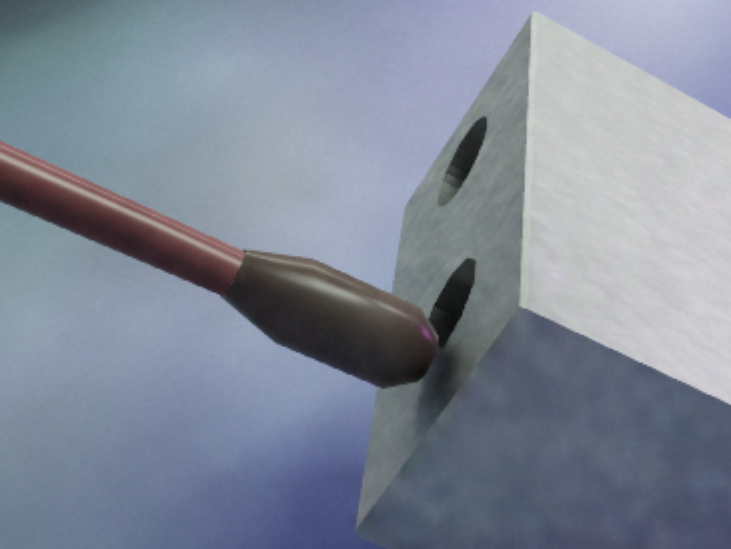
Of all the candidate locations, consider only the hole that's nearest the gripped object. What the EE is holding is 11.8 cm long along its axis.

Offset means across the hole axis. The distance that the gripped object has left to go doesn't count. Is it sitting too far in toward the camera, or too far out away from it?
Too far in toward the camera

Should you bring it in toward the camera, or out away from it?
Out away from it

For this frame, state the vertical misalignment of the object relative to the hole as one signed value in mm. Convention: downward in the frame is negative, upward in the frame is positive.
-5 mm

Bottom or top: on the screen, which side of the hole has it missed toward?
bottom
